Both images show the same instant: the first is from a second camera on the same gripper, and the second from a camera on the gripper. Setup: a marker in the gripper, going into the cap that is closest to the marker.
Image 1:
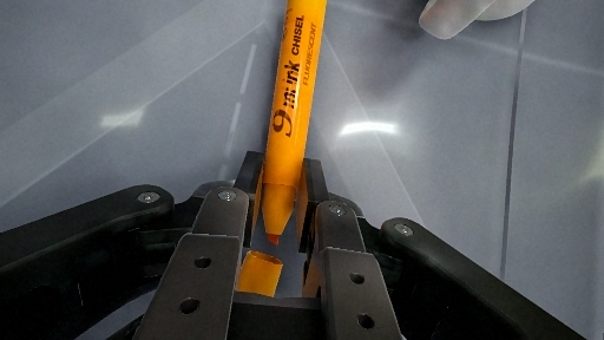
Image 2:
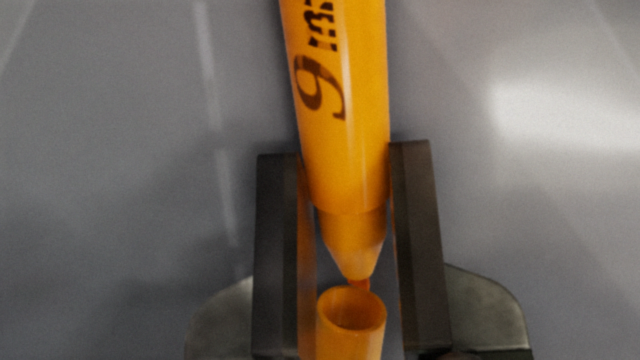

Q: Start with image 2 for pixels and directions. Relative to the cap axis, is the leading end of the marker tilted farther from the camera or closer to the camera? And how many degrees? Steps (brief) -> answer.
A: If it were straight, the marker would be seen about 49° from end-on
It's seen about 47° from end-on
Its rear end leans 49 - 47 = 2° closer to the camera, so its leading end points farther from the camera
Answer: 2° farther

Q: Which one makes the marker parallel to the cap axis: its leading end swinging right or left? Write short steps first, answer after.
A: Leading end at [361, 287]
50 mm back along its center line: [342, 80]
If it were straight, that would be at [399, 78]
The difference has a component of 55.5 px left
At about 5.58 px/mm, that's 55.5 / 5.58 = 9.9 mm
Its rear end leans asin(9.9 / 50) = 11° that way, so its leading end points right
Answer: left

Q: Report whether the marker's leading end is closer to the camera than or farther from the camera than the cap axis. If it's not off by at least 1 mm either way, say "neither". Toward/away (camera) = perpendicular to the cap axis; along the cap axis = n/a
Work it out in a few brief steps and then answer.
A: Image 2: leading end at [361, 287], cap at [351, 308]
Image 1: leading end at [273, 245], cap at [265, 257]
Let g be the gap along the axis, d the offset away from image 2's camera, and s the offset to the right in image 2
s ≈ 1.4 mm
In image 2 it looks 4.8 mm out along the axis: 0.73 g + 0.68 d = 4.8
In image 1 it looks 5.9 mm out along the axis: 0.98 g + 0.18 d - 0.01 s = 5.9
Solving: g = 5.9 mm, d = 0.7 mm
Answer: neither

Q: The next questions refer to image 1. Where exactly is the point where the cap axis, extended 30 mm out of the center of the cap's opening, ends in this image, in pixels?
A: [288, 191]

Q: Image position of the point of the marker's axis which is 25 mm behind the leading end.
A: [281, 187]

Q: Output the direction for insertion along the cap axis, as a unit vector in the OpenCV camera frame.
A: [-0.33, 0.93, -0.14]

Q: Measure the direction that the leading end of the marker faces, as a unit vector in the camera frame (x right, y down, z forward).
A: [-0.13, 0.99, -0.10]

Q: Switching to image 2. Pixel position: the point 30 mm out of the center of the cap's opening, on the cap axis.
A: [370, 198]

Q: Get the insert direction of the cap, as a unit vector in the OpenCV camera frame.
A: [-0.10, 0.84, 0.53]

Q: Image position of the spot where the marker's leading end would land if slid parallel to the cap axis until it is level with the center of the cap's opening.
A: [358, 306]

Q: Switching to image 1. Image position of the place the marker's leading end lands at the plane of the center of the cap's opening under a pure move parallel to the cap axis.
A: [268, 258]

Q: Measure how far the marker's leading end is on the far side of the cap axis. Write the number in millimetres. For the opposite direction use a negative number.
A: 0.8

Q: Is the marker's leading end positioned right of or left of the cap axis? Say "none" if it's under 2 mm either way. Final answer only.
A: none

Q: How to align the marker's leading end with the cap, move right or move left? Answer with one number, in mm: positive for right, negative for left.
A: -1.4
